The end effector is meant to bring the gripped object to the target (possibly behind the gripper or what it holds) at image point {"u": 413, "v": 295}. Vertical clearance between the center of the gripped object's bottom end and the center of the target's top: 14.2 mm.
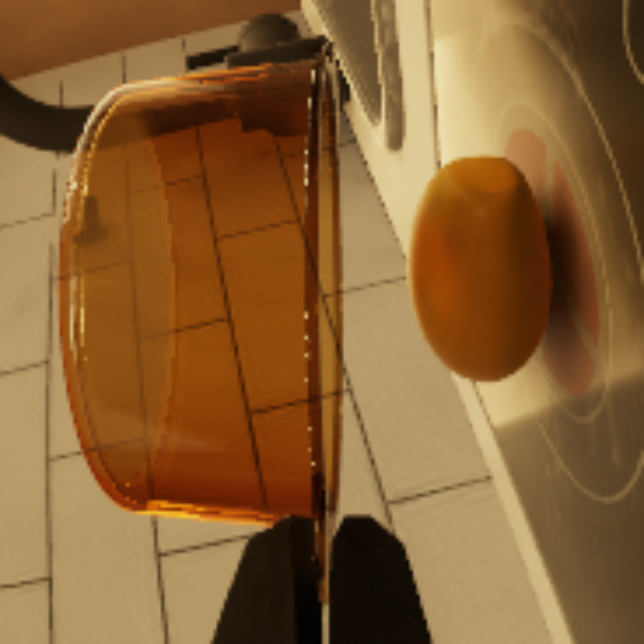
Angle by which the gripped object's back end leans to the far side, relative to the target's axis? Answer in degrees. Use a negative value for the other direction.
6

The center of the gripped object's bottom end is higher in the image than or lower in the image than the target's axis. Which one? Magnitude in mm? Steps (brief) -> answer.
Leading end at [333, 295], target at [413, 295]
Gap along the axis ≈ 14.2 mm
Pushed straight on, it lands at [411, 277]
Its miss has a component of 17.6 px toward the top of the picture
Scale that way ≈ 5.56 px/mm
Offset = 17.6 / 5.56 = 3.2 mm
So: 3.2 mm higher

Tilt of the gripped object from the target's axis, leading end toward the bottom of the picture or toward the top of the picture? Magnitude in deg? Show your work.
Leading end at [333, 295]
30 mm back along its center line: [168, 297]
If it were straight, that would be at [169, 333]
The difference has a component of 35.4 px toward the top of the picture
At about 5.56 px/mm, that's 35.4 / 5.56 = 6.4 mm
Its back end leans asin(6.4 / 30) = 12° that way, so its leading end points toward the bottom of the picture
So: 12° down
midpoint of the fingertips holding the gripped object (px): [328, 552]
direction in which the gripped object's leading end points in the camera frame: [1.00, -0.01, -0.05]
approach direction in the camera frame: [0.97, -0.23, 0.04]
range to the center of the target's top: 16.6 cm
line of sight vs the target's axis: 82°
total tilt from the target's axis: 14°
